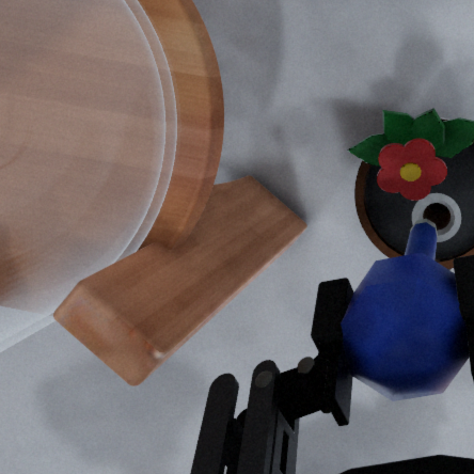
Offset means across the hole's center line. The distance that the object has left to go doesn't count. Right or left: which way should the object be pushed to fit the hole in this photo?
It should be pushed to the right.

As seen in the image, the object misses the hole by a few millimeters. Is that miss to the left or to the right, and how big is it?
To the left, 3.7 mm

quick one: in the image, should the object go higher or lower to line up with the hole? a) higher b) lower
b

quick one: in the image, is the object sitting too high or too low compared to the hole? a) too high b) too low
a

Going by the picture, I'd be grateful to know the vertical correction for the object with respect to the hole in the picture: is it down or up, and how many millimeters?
Down, 0.8 mm

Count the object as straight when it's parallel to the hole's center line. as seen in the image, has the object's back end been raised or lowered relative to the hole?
it's been lowered.
